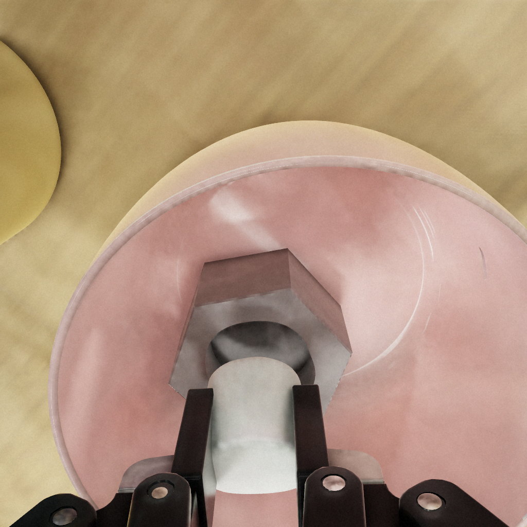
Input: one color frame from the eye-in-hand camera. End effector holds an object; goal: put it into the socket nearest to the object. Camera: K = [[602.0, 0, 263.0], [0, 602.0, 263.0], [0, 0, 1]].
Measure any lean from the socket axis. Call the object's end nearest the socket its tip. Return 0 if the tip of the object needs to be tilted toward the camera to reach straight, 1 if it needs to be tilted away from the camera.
1
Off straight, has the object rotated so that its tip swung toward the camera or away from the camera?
Toward the camera
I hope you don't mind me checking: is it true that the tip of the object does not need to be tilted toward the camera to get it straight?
Yes
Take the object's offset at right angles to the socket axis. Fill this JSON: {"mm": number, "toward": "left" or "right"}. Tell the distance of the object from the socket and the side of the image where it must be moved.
{"mm": 0.9, "toward": "right"}
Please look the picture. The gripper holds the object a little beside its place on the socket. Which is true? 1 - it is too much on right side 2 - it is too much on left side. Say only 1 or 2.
2
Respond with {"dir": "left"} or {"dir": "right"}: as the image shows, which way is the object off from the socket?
{"dir": "left"}
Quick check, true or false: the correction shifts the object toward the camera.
False
